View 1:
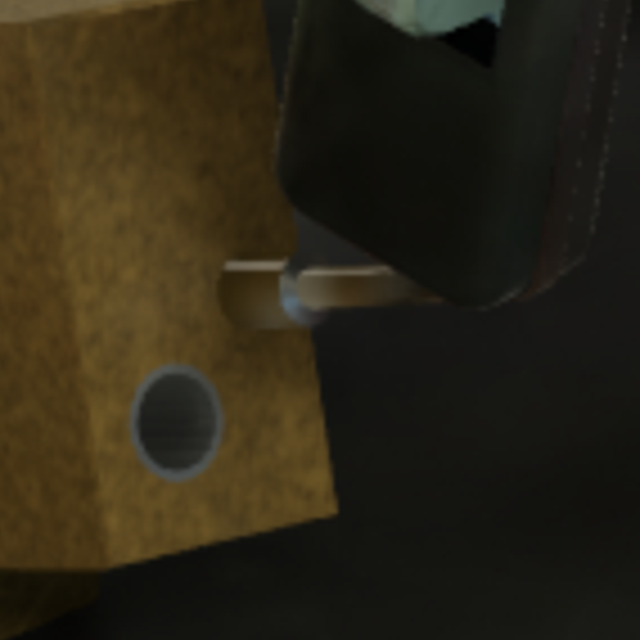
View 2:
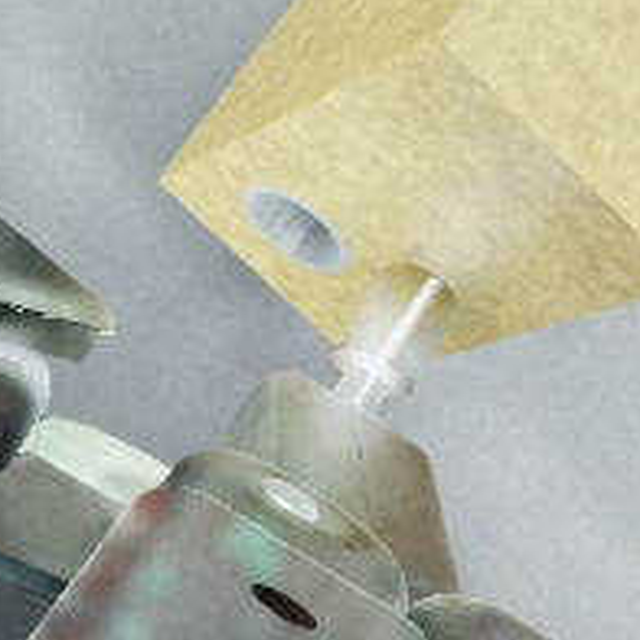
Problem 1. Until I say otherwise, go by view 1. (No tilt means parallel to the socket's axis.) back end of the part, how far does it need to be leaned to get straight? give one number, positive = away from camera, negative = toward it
-3.9°
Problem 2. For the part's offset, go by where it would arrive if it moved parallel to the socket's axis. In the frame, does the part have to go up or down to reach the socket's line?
It has to go down in the frame.
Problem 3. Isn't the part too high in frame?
Yes
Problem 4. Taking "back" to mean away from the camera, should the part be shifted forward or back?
forward
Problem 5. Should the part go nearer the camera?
Yes
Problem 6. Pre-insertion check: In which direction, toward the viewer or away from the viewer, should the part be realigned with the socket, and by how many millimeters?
Toward the viewer, 5.7 mm
